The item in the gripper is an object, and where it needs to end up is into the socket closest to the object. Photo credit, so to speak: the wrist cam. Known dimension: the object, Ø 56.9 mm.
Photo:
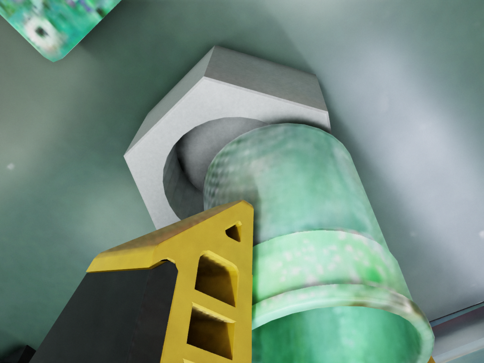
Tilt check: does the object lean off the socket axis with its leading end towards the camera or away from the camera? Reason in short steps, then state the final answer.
Leading end at (278, 186)
50 mm back along its center line: (304, 297)
If it were straight, that would be at (284, 282)
The difference has a component of 16.2 px away from the camera
At about 2.56 px/mm, that's 16.2 / 2.56 = 6.3 mm
Its back end leans asin(6.3 / 50) = 7° that way, so its leading end points towards the camera
Answer: towards
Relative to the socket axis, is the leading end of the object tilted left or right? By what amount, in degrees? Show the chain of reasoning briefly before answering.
Leading end at (278, 186)
50 mm back along its center line: (304, 297)
If it were straight, that would be at (284, 282)
The difference has a component of 21.3 px right
At about 3.56 px/mm, that's 21.3 / 3.56 = 6.0 mm
Its back end leans asin(6.0 / 50) = 7° that way, so its leading end points left
Answer: 7 degrees left
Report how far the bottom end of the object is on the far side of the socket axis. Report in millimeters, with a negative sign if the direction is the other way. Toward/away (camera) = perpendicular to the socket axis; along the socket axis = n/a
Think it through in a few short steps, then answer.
Leading end at (278, 186), socket at (237, 186)
Gap along the axis ≈ 6.4 mm
Pushed straight in, it lands at (278, 177)
Its miss has a component of 9.1 px towards the camera
Scale that way ≈ 2.17 px/mm
Offset = 9.1 / 2.17 = 4.2 mm
Answer: -4.2
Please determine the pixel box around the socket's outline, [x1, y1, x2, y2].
[162, 117, 312, 243]
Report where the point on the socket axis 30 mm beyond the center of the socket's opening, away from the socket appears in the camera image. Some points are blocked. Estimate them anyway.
(232, 233)
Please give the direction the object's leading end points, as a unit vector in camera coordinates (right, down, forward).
[-0.08, -0.63, 0.78]
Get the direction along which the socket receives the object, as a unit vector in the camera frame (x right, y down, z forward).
[0.04, -0.52, 0.85]
